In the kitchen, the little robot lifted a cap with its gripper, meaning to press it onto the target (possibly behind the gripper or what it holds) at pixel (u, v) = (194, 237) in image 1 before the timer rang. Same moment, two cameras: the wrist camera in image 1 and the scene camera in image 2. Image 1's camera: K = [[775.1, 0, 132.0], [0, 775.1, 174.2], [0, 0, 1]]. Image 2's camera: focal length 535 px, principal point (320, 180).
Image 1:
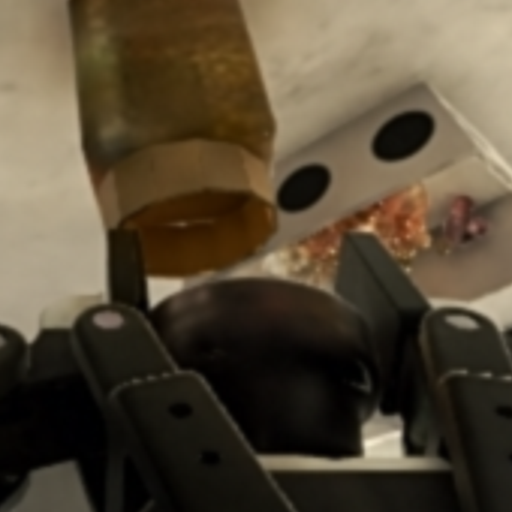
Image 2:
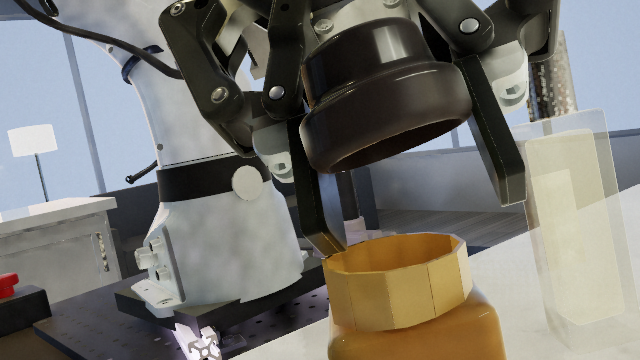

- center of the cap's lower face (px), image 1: (249, 338)
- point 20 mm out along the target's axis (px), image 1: (212, 319)
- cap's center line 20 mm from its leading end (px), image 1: (256, 433)
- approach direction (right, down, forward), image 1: [-0.14, -0.81, 0.57]
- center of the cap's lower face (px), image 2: (394, 147)
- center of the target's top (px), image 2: (391, 250)
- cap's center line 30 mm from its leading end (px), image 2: (356, 47)
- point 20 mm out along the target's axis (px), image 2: (378, 178)
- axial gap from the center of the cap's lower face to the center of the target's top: 0.0271 m
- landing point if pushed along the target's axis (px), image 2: (411, 243)
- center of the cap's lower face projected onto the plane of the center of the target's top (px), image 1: (221, 222)
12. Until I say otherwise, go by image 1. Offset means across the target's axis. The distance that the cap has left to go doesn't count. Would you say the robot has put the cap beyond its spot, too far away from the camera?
No
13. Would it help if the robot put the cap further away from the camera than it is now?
Yes
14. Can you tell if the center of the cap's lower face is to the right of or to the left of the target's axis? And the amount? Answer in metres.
right, 0.0065 m
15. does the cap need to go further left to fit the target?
yes
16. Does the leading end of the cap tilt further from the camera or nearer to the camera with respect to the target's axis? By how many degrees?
further, 13°
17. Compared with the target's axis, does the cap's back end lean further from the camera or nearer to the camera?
nearer
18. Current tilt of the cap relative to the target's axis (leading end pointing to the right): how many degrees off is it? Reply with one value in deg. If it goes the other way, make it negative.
8
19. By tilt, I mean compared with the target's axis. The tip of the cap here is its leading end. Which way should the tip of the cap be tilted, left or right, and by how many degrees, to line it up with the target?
Left, 8 degrees
